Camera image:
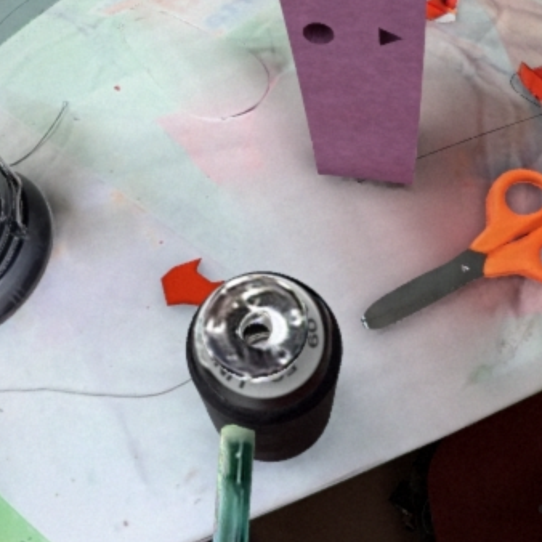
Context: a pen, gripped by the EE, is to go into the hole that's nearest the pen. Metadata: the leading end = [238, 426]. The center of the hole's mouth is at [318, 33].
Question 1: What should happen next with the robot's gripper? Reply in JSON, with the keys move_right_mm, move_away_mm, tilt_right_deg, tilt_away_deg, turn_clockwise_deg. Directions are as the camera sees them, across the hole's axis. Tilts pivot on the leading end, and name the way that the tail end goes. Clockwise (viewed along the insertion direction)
{"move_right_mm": 1.9, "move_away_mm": -2.1, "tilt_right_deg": -7, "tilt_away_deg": 4, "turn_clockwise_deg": 0}
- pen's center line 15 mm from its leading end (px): [234, 485]
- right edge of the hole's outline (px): [334, 36]
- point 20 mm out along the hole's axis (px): [311, 73]
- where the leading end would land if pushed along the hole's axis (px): [312, 36]
